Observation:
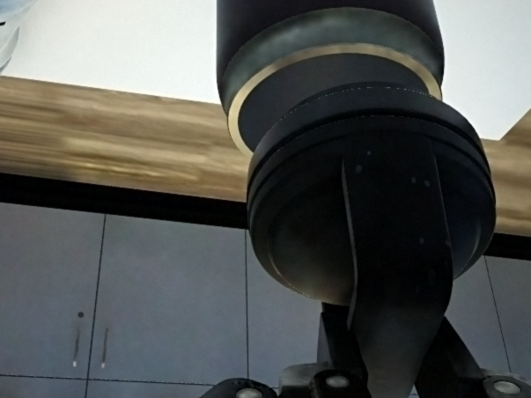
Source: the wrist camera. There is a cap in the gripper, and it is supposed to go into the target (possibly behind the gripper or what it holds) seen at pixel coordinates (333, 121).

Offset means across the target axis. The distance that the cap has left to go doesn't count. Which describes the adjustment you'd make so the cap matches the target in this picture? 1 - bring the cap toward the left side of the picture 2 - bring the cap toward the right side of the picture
1

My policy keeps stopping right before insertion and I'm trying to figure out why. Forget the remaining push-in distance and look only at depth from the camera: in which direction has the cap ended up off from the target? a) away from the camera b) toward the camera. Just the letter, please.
b

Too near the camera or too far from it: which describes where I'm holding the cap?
Too near the camera.

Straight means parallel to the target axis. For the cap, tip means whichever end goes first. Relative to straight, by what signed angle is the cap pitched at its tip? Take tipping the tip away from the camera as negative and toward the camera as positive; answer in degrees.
-13.4°
